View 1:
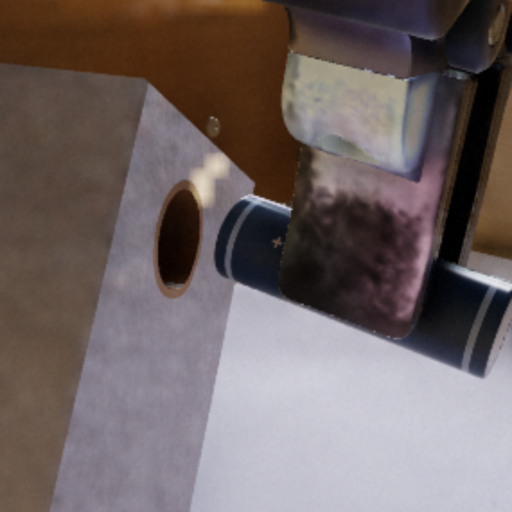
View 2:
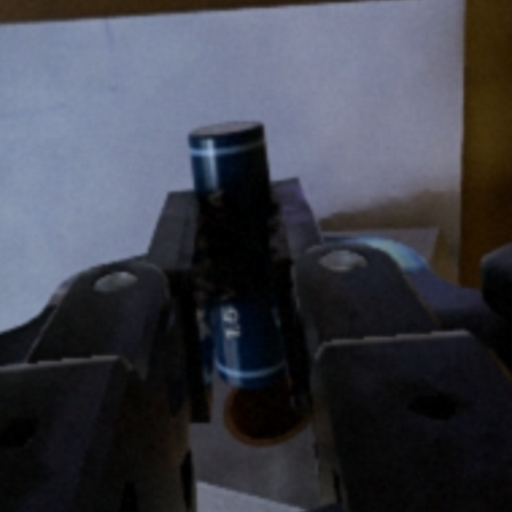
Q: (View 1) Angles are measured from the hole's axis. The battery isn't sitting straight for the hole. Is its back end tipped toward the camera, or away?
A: Toward
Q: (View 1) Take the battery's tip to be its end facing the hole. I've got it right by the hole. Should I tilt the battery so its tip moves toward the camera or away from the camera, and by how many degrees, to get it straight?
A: Tip toward the camera, 9°
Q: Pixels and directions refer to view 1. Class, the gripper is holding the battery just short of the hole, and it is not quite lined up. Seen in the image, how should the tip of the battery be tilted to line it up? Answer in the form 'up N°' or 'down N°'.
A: down 11°
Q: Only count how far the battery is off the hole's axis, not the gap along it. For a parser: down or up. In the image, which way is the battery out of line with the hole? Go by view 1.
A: up
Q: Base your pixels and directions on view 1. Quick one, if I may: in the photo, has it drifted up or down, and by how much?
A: Up, 2.3 mm
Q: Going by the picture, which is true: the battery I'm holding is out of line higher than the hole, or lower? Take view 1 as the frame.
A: higher
